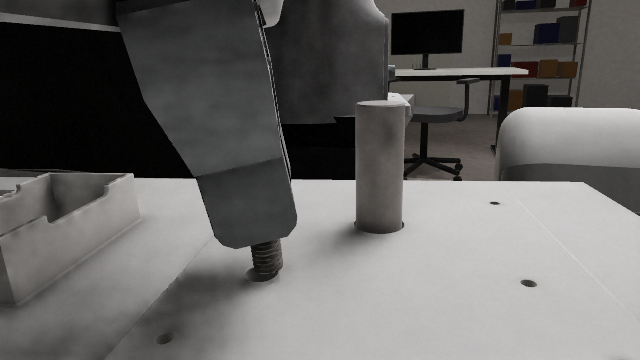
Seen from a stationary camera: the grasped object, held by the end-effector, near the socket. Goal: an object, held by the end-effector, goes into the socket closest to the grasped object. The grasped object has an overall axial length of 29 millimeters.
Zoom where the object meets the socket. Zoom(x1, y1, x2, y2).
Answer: zoom(230, 220, 330, 320)
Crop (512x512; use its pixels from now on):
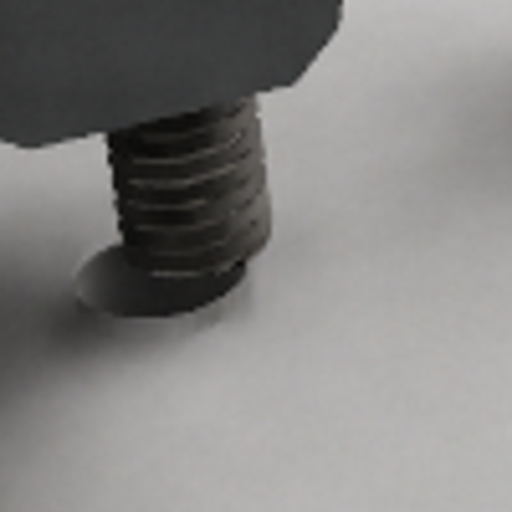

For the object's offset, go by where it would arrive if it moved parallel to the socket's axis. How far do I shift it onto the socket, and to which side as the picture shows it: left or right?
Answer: 2.1 mm to the left

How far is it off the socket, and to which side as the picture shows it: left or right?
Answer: 2.1 mm to the right
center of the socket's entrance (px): (160,272)
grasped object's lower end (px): (198,242)
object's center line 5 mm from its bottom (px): (187,157)
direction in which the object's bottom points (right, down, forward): [0.08, 0.95, 0.31]
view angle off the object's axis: 61°
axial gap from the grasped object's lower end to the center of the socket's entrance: 1.9 mm
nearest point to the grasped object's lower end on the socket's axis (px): (157,239)
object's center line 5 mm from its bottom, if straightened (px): (192,156)
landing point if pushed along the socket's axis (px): (200,275)
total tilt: 4°
